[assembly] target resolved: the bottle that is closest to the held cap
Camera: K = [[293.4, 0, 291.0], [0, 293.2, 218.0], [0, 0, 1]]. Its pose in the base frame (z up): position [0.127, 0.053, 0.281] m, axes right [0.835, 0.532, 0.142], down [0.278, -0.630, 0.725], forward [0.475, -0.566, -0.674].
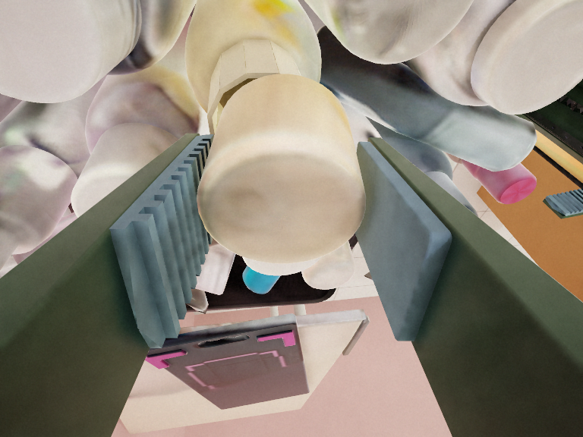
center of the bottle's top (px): (263, 128)
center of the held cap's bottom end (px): (284, 141)
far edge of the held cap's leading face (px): (292, 190)
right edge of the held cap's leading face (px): (350, 133)
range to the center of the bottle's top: 9.6 cm
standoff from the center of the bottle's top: 5.4 mm
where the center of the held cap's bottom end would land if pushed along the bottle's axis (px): (282, 132)
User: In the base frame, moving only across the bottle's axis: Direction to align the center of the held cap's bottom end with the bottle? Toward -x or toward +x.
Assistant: -x
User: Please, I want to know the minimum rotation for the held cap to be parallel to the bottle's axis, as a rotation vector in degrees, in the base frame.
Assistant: [-3, 7, 0]
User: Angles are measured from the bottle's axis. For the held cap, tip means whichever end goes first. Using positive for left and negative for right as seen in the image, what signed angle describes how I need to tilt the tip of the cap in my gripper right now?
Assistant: 7.2°
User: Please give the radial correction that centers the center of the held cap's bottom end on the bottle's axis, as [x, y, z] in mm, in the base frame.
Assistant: [-5.8, -1.7, 0.0]
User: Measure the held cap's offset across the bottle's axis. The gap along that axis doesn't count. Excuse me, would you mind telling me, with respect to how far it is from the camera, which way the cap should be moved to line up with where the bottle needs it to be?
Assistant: Nearer the camera
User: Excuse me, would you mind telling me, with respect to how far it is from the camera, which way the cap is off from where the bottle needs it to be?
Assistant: Too far from the camera
